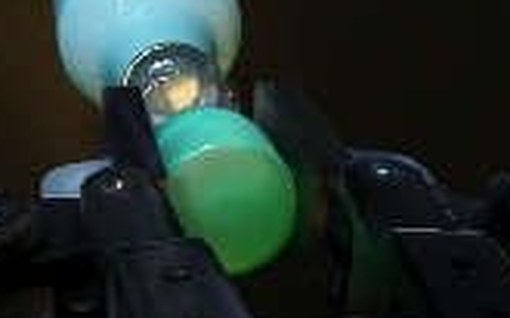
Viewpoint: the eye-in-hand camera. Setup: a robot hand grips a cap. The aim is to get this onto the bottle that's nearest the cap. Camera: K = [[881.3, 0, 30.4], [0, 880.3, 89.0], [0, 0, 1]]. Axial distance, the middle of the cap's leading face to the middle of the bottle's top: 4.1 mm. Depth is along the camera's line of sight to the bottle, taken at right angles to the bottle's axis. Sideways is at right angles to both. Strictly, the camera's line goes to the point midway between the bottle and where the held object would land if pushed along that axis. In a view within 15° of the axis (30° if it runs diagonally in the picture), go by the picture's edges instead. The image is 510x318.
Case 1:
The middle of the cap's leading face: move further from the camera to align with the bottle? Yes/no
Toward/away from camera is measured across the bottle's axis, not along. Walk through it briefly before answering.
Leading end at (203, 171), bottle at (195, 153)
Gap along the axis ≈ 4.1 mm
Pushed straight on, it lands at (199, 160)
Its miss has a component of 8.4 px further from the camera
Scale that way ≈ 4.59 px/mm
Offset = 8.4 / 4.59 = 1.8 mm
So: no
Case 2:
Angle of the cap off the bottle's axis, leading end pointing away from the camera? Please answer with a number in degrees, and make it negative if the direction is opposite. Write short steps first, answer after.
Leading end at (203, 171)
20 mm back along its center line: (226, 210)
If it were straight, that would be at (226, 228)
The difference has a component of 16.3 px nearer to the camera
At about 5.12 px/mm, that's 16.3 / 5.12 = 3.2 mm
Its rear end leans asin(3.2 / 20) = 9° that way, so its leading end points further from the camera
So: +9
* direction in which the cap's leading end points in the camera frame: [0.00, -0.23, 0.97]
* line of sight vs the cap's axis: 22 degrees
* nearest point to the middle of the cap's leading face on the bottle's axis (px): (199, 163)
